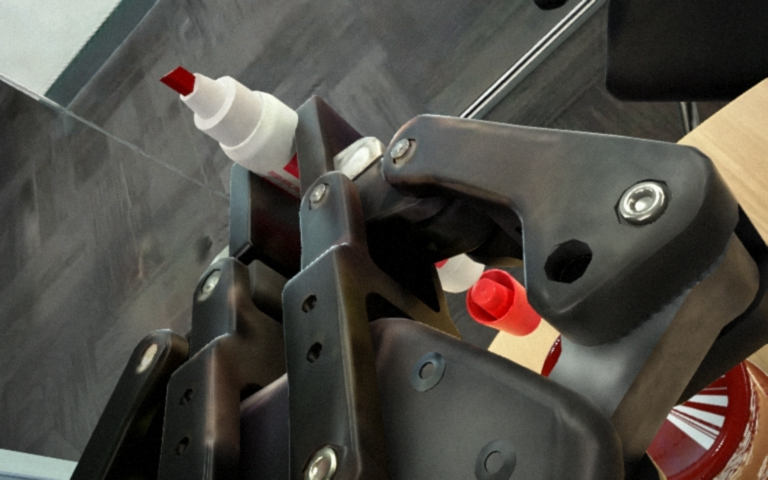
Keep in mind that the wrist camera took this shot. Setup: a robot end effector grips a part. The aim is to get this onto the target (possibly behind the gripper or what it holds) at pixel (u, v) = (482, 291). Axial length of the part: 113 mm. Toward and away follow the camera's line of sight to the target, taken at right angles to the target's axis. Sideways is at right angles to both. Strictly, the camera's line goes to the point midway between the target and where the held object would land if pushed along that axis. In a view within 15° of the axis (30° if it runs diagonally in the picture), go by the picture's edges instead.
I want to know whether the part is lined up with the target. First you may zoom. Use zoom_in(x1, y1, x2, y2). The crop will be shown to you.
zoom_in(430, 210, 530, 310)
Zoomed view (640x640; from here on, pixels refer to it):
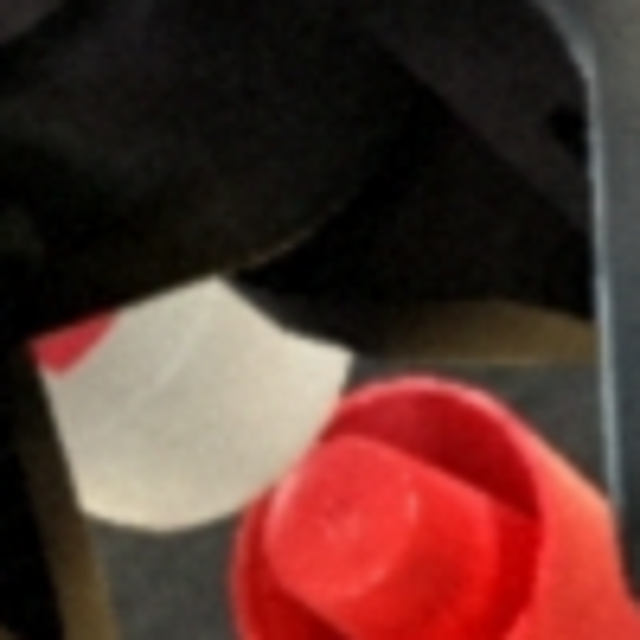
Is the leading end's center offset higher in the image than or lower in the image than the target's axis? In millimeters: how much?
higher, 3.0 mm
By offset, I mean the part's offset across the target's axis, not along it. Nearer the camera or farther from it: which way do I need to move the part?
Nearer the camera.
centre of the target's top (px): (334, 518)
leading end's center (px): (195, 356)
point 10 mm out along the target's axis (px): (230, 453)
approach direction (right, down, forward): [0.61, 0.37, 0.70]
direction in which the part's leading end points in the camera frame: [0.60, 0.37, 0.71]
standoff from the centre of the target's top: 14.3 mm
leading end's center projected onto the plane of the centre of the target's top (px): (345, 454)
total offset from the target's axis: 3.4 mm
